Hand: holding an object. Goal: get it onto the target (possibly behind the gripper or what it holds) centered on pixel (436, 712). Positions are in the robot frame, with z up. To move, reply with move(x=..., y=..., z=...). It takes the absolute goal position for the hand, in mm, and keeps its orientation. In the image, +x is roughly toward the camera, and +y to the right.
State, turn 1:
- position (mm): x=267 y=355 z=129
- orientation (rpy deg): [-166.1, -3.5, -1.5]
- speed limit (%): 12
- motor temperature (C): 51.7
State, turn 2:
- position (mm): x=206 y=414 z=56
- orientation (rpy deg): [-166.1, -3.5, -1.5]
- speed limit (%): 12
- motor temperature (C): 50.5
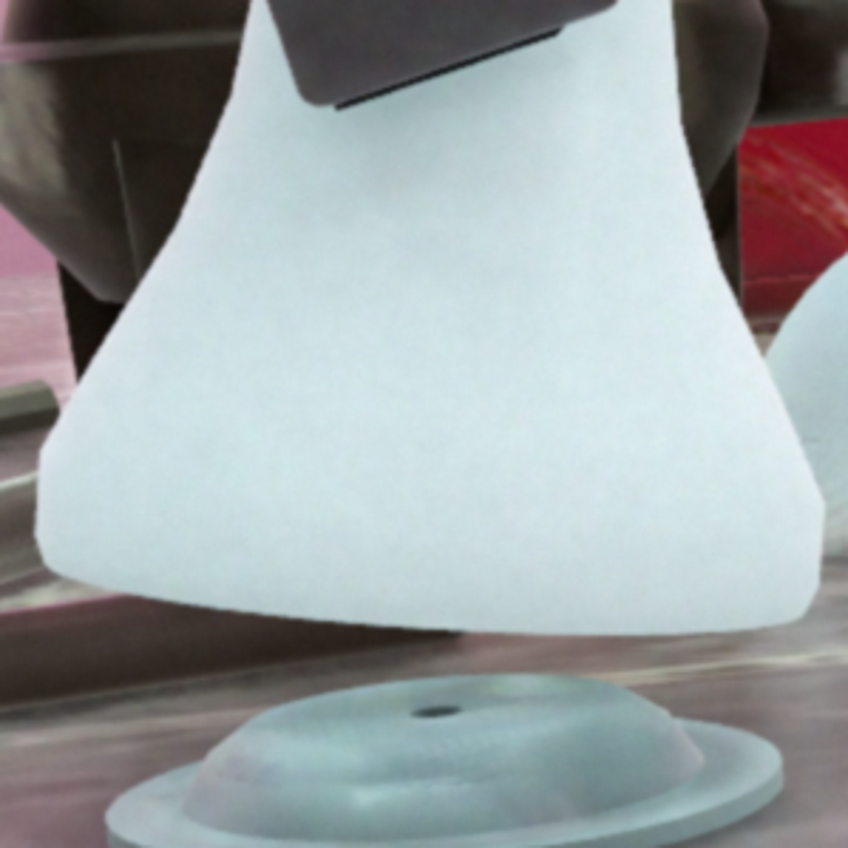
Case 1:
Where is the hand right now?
x=206 y=414 z=56
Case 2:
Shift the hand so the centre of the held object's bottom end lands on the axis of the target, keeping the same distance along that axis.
move(x=206, y=414, z=56)
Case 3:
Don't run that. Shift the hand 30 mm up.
move(x=206, y=414, z=86)
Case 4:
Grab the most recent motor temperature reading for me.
50.5 C
